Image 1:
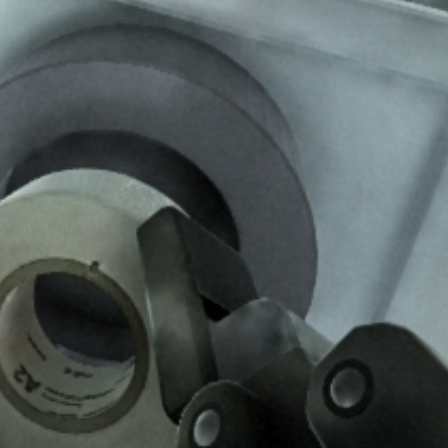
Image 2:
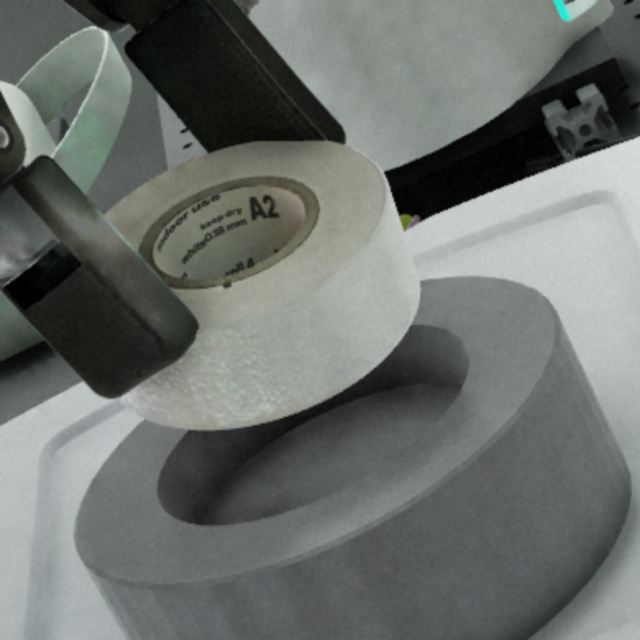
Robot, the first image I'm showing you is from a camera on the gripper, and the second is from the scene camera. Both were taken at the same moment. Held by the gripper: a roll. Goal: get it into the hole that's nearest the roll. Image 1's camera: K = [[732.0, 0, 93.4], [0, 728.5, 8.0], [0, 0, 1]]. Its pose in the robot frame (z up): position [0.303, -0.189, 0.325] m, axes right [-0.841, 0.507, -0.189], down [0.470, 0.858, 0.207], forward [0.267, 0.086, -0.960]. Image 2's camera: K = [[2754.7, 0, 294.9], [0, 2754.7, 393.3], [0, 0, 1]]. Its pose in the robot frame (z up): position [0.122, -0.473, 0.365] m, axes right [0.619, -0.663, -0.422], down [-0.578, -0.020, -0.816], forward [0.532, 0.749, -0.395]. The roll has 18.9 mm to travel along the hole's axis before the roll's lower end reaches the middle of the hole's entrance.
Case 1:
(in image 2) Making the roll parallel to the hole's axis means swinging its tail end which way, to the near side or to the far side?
far side

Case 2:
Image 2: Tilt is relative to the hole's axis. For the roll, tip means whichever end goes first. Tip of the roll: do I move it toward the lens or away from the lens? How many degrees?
Toward the lens, 11°

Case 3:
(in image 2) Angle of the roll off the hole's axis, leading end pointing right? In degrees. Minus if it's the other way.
-6

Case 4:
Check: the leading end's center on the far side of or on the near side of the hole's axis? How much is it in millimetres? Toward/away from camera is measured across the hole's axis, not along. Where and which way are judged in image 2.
far side, 0.9 mm
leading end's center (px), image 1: [93, 302]
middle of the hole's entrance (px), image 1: [110, 249]
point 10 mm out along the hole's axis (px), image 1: [102, 274]
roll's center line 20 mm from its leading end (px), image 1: [63, 345]
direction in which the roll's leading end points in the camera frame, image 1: [0.27, 0.00, 0.96]
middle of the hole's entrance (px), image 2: [311, 421]
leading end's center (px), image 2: [263, 327]
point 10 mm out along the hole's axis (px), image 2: [286, 373]
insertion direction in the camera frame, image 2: [0.42, 0.82, 0.39]
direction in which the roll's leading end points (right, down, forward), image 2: [0.29, 0.77, 0.57]
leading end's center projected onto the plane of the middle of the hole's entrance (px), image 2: [311, 419]
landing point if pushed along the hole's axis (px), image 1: [109, 253]

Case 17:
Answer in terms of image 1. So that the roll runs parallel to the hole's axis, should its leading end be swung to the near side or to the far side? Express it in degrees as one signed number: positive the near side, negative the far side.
10
